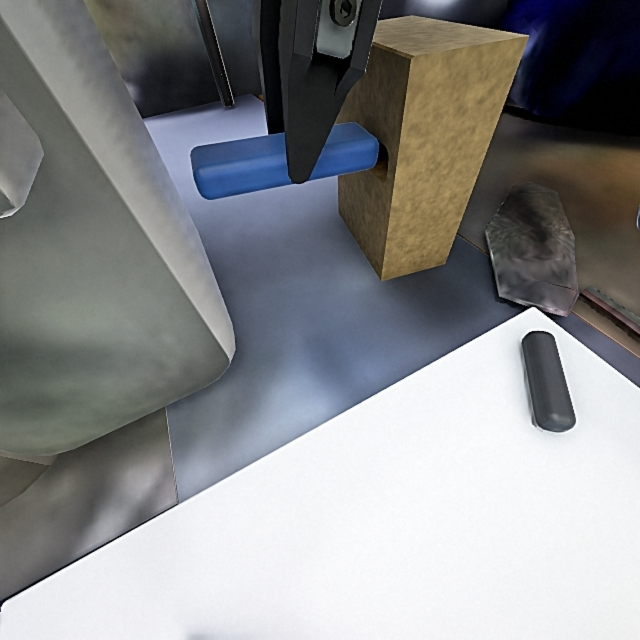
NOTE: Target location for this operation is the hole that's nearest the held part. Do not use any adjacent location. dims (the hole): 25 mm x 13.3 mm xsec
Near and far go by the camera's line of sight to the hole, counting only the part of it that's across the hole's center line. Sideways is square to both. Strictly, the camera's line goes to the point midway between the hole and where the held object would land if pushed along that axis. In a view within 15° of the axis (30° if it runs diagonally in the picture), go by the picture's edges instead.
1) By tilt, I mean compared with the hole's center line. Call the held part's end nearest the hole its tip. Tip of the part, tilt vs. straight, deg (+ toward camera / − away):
-5°
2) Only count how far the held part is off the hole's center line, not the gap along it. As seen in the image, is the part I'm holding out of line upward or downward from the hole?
upward
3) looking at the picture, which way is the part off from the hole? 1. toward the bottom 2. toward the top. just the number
2
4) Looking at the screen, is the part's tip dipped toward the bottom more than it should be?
Yes
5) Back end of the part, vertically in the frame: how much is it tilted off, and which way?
2°, up
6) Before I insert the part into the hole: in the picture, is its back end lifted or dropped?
Lifted
